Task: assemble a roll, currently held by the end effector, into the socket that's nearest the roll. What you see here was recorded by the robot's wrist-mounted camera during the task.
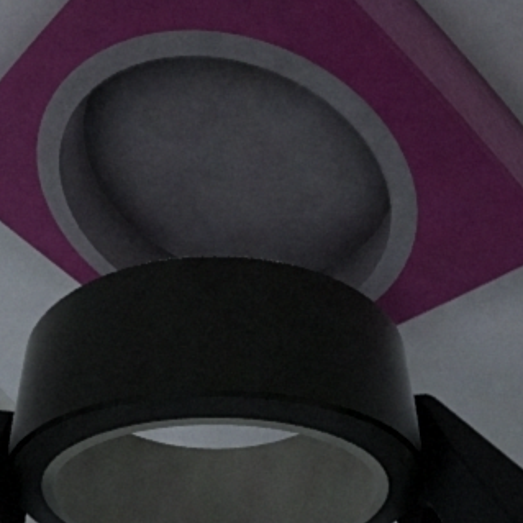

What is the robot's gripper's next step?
Tilt the roll's rear end 15 degrees left, pivoting on its leading end. Move the roll 8 mm left and 3 mm to the near side. Then push it straight in.
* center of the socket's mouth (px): [218, 206]
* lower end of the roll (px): [215, 380]
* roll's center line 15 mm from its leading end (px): [215, 481]
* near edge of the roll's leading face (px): [264, 256]
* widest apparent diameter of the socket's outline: 342 px
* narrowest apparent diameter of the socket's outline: 251 px
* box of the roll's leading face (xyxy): [25, 252, 404, 465]
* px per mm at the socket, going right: 6.4
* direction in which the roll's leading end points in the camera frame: [0.02, -0.73, 0.69]
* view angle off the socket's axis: 44 degrees
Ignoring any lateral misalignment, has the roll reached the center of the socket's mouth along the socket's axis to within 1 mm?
no
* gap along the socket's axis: 29 mm
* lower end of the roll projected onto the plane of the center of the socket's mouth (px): [260, 237]
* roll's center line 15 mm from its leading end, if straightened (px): [184, 475]
